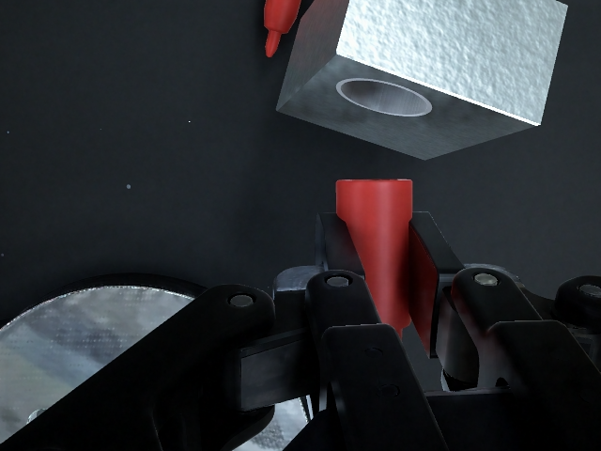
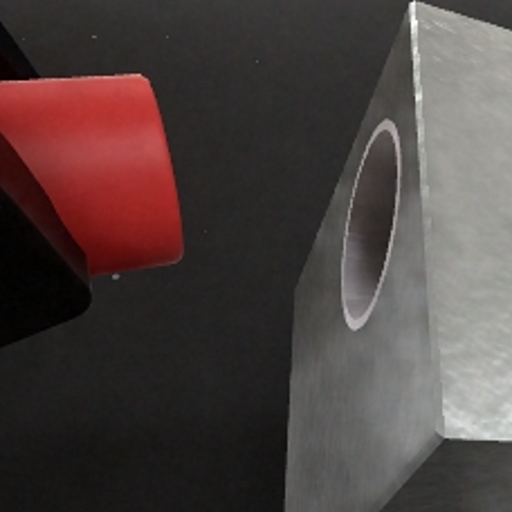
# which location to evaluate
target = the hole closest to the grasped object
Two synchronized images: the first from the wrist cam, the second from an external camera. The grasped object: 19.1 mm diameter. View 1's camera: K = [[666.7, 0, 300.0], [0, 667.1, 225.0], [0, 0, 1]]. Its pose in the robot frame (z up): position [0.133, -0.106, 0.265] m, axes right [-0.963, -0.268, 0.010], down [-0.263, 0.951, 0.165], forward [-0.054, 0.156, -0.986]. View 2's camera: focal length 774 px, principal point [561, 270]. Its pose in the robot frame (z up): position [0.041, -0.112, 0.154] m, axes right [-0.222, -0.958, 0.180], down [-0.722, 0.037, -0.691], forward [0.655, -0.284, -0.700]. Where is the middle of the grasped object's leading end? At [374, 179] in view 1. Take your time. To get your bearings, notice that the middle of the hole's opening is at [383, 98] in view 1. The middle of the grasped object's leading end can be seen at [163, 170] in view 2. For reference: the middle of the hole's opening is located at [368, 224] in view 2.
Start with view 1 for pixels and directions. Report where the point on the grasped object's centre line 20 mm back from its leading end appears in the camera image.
[374, 258]

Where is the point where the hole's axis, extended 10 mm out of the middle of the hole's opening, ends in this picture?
[374, 134]

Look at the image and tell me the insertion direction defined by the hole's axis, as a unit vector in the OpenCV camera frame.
[0.26, -0.96, 0.10]

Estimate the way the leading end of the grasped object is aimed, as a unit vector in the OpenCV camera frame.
[-0.01, -1.00, -0.09]

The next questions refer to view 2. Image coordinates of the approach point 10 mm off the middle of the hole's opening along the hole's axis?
[281, 209]

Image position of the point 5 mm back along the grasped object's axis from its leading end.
[107, 176]

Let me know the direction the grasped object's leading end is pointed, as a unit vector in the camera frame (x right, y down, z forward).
[0.84, -0.18, 0.51]

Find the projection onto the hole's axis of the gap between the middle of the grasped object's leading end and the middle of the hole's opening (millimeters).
22.5 mm

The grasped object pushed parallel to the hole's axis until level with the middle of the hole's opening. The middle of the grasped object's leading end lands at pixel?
[380, 209]

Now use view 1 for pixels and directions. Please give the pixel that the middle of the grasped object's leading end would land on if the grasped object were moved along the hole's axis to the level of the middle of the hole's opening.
[395, 95]

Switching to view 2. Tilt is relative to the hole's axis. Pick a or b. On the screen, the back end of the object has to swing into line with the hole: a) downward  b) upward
b

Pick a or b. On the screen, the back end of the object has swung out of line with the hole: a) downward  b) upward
a

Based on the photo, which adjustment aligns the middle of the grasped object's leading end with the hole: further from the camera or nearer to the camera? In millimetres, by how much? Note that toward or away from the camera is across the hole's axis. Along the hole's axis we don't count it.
Further, 4.7 mm

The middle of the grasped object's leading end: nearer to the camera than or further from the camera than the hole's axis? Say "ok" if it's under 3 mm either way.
Nearer

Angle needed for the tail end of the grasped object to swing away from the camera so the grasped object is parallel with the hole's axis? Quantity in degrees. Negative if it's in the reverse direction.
6

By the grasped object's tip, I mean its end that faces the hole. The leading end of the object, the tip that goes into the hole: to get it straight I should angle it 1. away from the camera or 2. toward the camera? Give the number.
2
